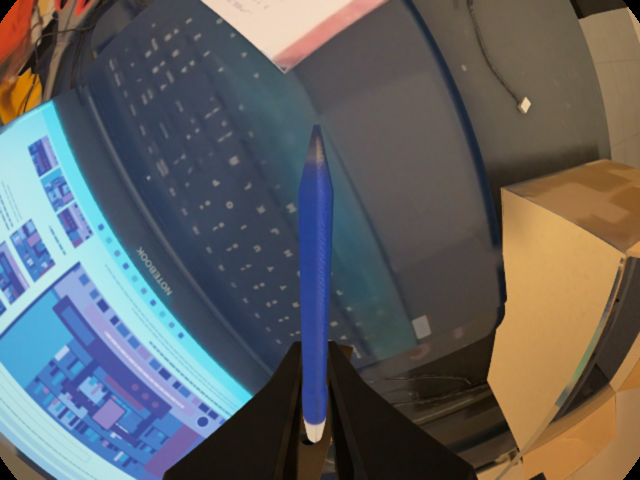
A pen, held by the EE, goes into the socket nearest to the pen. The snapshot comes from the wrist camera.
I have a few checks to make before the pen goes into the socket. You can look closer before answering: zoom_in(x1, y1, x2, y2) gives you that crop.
zoom_in(260, 380, 360, 480)
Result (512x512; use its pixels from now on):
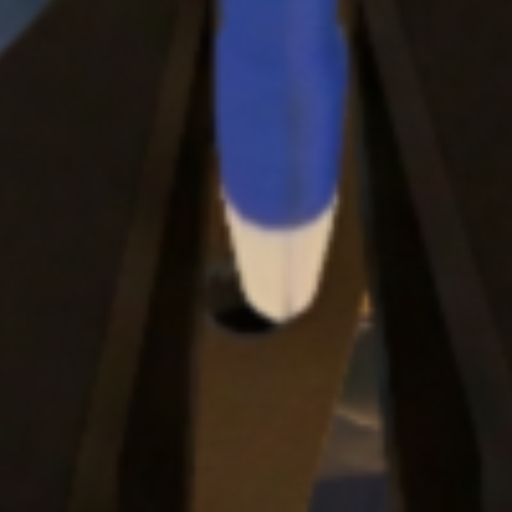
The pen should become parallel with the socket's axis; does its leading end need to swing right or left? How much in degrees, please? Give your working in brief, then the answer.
Leading end at [279, 311]
50 mm back along its center line: [279, 111]
If it were straight, that would be at [314, 111]
The difference has a component of 34.5 px left
At about 10.78 px/mm, that's 34.5 / 10.78 = 3.2 mm
Its rear end leans asin(3.2 / 50) = 4° that way, so its leading end points right
=> 4 degrees left
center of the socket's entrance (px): [248, 297]
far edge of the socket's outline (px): [253, 261]
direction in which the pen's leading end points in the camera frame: [-0.01, 0.92, 0.40]
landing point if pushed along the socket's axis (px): [279, 311]
